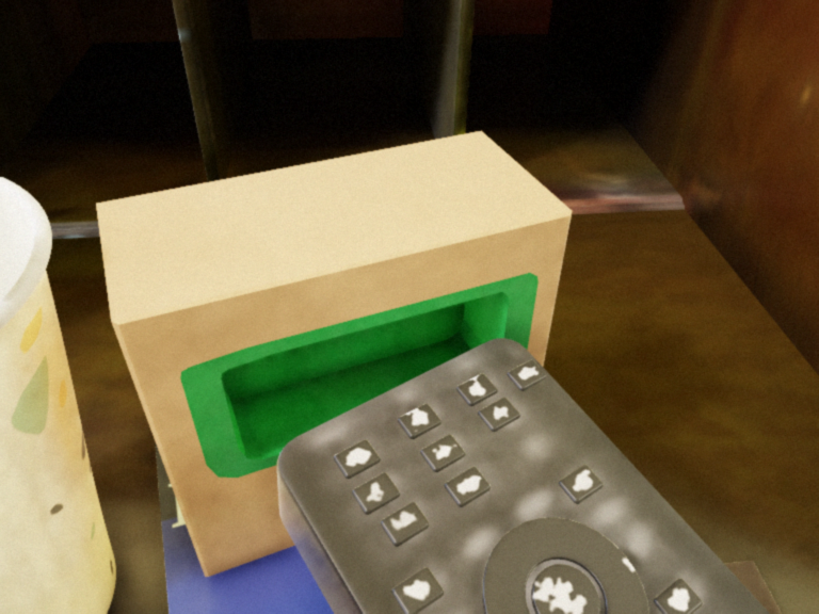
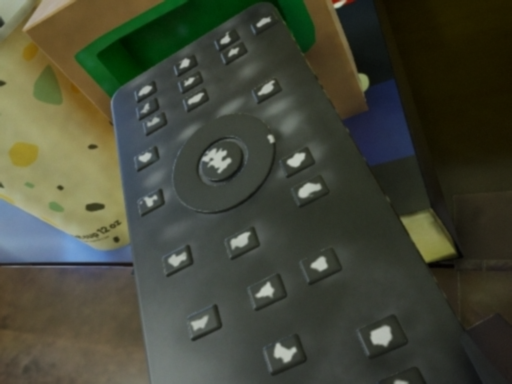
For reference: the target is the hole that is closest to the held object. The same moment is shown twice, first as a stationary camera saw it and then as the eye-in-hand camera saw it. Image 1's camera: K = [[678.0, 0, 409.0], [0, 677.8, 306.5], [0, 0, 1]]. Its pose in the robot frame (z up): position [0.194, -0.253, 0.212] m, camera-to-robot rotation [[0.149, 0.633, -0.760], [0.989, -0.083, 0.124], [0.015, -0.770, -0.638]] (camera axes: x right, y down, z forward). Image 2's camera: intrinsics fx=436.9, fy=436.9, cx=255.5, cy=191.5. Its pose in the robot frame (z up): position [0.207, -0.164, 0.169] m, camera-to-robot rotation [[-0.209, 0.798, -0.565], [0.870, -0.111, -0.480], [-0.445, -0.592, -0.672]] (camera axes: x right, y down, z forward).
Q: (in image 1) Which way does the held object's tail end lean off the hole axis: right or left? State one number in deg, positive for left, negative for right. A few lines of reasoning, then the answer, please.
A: Leading end at [392, 414]
30 mm back along its center line: [481, 535]
If it were straight, that would be at [456, 534]
The difference has a component of 22.5 px right
At about 5.56 px/mm, that's 22.5 / 5.56 = 4.0 mm
Its tail end leans asin(4.0 / 30) = 8° that way, so its leading end points left
Answer: -8
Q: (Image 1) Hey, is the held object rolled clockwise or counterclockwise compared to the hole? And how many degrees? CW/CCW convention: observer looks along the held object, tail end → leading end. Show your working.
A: Across its leading end, its midline runs from [277, 474] to [490, 363]
Matched to the hole, that would run from [277, 475] to [491, 361]
So it's rolled about 1° clockwise
Answer: 1° clockwise
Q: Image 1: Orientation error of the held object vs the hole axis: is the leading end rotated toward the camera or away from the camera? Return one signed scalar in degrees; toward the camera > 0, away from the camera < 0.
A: 14
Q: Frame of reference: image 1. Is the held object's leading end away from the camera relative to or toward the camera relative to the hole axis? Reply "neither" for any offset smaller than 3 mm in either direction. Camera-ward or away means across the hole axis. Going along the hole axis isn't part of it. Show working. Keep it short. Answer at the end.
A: Image 1: leading end at [392, 414], hole at [376, 377]
Image 2: leading end at [203, 70], hole at [195, 49]
Let g be the gap along the axis, d the offset away from image 1's camera, and s the offset to the right in image 1
s ≈ -0.5 mm
In image 1 it looks 8.2 mm out along the axis: 0.75 g + 0.66 d = 8.2
In image 2 it looks 3.6 mm across the axis (right is positive): 0.85 d + 0.53 s = 3.6
Solving: g = 6.9 mm, d = 4.5 mm
Answer: away
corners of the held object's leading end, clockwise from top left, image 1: [275, 444], [502, 331], [480, 391], [278, 500]
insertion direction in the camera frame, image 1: [-0.39, -0.59, 0.71]
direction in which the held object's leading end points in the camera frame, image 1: [-0.56, -0.67, 0.49]
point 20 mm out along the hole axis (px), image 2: [190, 85]
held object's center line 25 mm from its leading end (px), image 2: [222, 123]
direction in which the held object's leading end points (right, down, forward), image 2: [-0.28, -0.77, 0.58]
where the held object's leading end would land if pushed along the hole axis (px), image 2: [205, 59]
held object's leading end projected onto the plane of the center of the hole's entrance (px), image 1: [380, 391]
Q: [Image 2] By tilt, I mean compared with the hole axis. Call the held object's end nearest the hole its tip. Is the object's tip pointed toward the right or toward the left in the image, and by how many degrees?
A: Toward the left, 16°
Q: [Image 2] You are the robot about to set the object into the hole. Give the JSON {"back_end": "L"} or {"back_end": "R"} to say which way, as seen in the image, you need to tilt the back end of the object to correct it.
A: {"back_end": "L"}
